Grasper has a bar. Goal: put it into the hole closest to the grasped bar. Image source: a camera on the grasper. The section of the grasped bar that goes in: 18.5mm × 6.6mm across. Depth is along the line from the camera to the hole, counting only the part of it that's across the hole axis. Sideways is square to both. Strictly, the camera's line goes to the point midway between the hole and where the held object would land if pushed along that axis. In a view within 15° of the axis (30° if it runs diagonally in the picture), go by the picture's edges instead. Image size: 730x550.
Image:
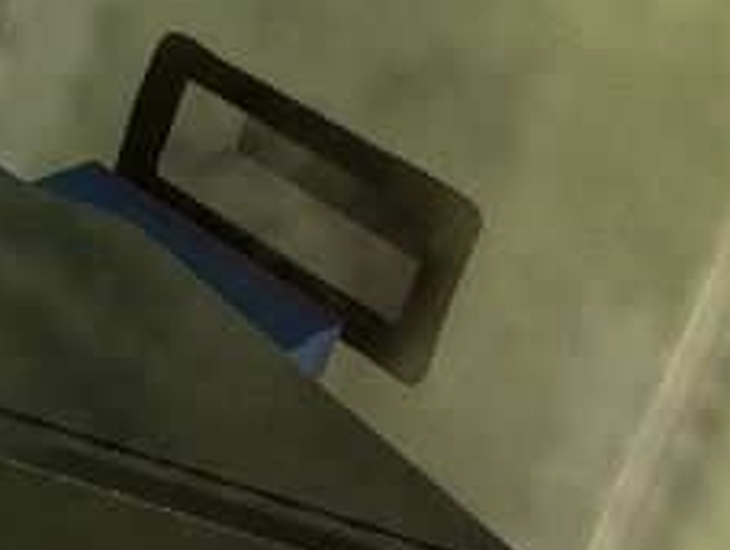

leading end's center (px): (196, 283)
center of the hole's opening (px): (284, 199)
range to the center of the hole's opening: 13.6 cm
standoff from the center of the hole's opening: 8.5 mm
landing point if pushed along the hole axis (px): (271, 255)
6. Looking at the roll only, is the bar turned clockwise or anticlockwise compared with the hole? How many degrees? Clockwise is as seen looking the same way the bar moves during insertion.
clockwise, 1 degree
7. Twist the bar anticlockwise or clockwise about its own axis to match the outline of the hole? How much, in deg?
anticlockwise, 1 degree
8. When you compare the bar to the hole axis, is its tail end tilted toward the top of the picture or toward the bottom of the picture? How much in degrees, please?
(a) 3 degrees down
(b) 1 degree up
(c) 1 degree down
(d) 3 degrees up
a
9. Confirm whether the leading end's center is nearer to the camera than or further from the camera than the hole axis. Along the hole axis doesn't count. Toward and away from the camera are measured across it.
further
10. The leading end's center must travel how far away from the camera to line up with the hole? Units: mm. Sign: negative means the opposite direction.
-2.3
